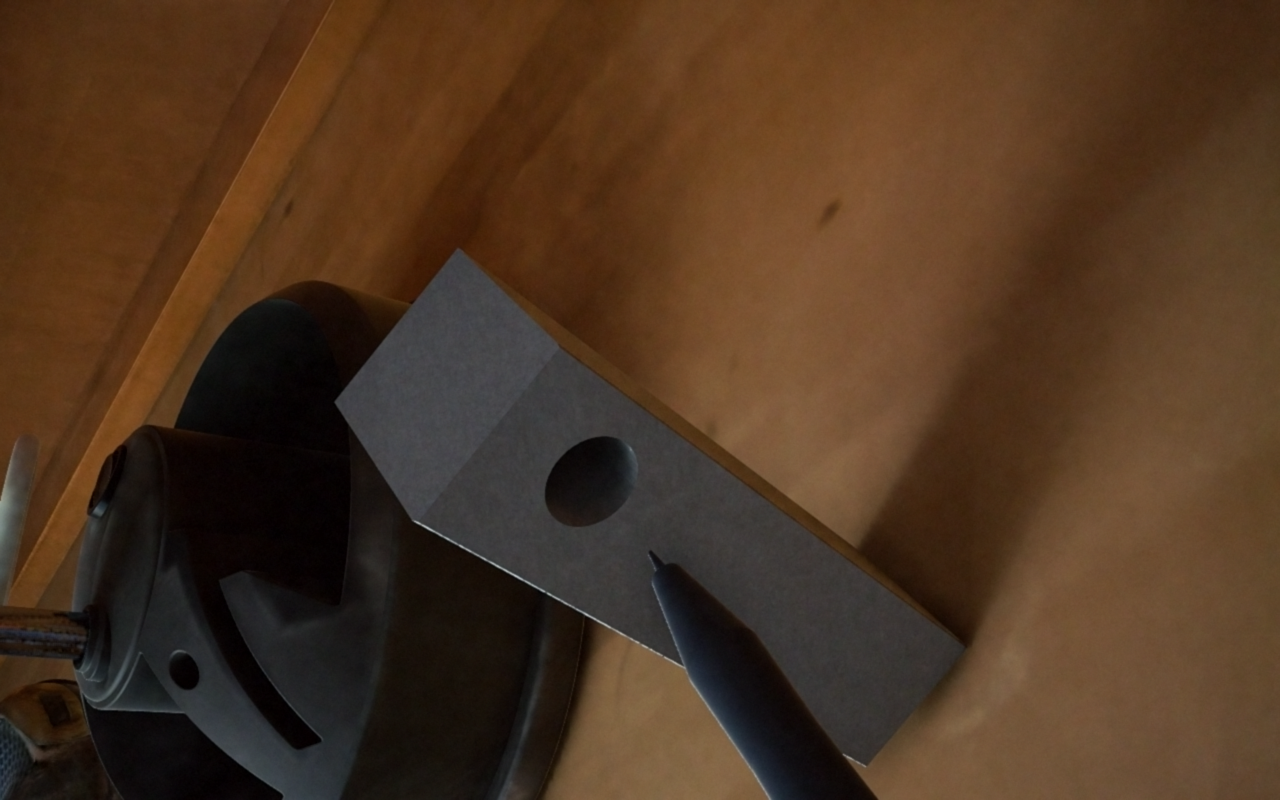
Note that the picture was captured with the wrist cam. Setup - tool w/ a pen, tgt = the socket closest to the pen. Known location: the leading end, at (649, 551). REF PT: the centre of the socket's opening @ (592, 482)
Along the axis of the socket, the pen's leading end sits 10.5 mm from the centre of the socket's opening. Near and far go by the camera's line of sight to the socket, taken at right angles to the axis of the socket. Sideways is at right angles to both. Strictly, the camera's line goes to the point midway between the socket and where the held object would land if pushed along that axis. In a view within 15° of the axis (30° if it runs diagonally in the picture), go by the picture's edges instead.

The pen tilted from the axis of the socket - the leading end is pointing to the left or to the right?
Right

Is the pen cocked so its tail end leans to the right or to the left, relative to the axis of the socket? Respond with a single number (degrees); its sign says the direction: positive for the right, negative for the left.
-5

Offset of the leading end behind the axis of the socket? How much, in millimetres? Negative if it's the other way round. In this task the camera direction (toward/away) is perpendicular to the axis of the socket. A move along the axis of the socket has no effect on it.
+5

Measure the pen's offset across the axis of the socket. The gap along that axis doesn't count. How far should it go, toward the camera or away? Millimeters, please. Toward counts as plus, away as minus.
+5 mm

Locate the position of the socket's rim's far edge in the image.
(617, 510)

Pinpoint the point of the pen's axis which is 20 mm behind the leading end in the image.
(724, 659)

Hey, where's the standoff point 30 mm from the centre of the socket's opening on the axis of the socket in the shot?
(716, 619)

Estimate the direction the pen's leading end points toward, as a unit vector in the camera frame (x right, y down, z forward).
[-0.41, -0.50, 0.76]

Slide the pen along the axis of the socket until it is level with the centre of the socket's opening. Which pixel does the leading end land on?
(610, 507)

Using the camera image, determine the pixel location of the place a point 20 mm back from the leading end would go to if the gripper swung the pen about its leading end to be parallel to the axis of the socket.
(736, 648)
